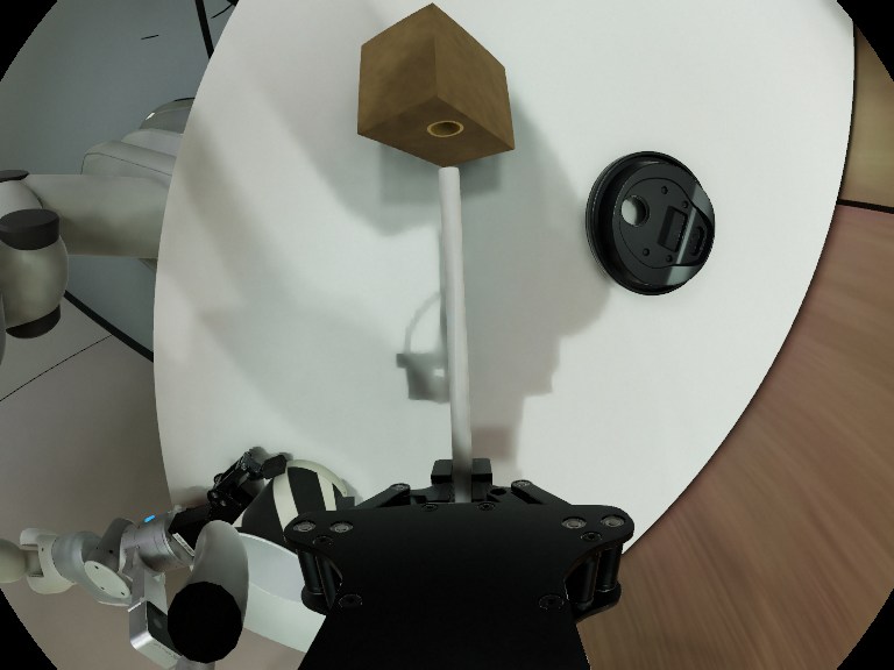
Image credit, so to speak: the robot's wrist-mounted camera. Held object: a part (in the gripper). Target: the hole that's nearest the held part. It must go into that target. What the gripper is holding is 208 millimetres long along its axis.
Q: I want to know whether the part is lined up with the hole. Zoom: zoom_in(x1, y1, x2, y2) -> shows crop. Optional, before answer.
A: zoom_in(370, 110, 510, 250)
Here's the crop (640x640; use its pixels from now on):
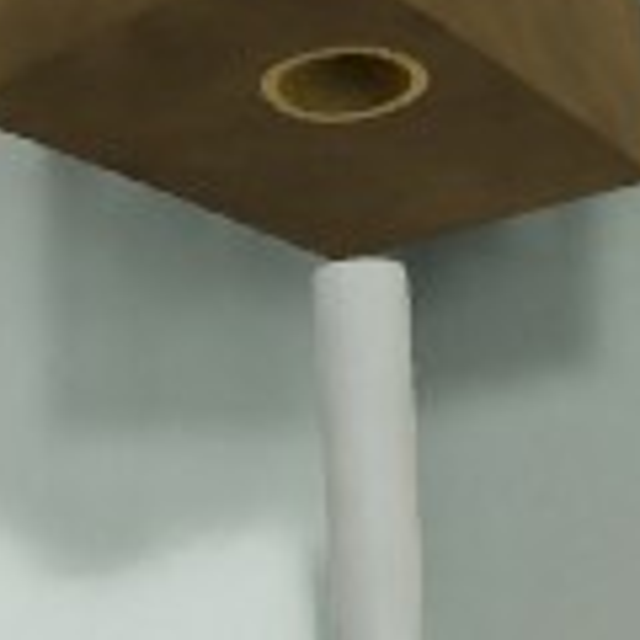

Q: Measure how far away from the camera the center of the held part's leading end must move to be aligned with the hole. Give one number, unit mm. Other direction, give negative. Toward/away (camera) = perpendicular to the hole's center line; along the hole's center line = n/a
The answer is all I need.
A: -3.5
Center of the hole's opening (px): (343,85)
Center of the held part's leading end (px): (359,274)
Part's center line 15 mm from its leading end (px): (368,441)
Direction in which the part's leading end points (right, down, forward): [-0.05, -0.99, -0.10]
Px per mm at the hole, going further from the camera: 5.2
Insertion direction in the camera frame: [-0.05, -0.99, -0.10]
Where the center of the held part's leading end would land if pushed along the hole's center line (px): (349,103)
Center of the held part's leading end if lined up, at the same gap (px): (353,259)
